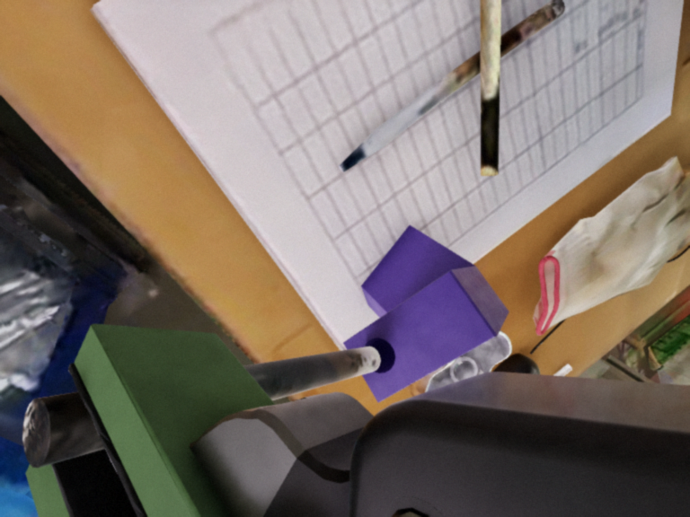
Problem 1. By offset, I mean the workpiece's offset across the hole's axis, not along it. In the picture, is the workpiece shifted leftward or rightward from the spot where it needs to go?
It's shifted leftward.
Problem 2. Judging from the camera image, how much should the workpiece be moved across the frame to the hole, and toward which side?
2.3 mm toward the right
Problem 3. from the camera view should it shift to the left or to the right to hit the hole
to the right
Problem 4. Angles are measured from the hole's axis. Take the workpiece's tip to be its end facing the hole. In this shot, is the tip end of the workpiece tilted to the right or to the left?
It's tilted to the right.
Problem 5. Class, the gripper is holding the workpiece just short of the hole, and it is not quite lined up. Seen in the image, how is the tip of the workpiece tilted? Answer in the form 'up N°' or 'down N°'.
down 7°
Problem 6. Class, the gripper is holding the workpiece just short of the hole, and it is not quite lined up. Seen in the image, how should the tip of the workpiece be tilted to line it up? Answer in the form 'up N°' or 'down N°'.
up 7°
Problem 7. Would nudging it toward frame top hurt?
No
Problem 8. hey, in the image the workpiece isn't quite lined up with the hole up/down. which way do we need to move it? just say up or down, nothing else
up
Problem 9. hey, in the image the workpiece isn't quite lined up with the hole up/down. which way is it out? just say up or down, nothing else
down
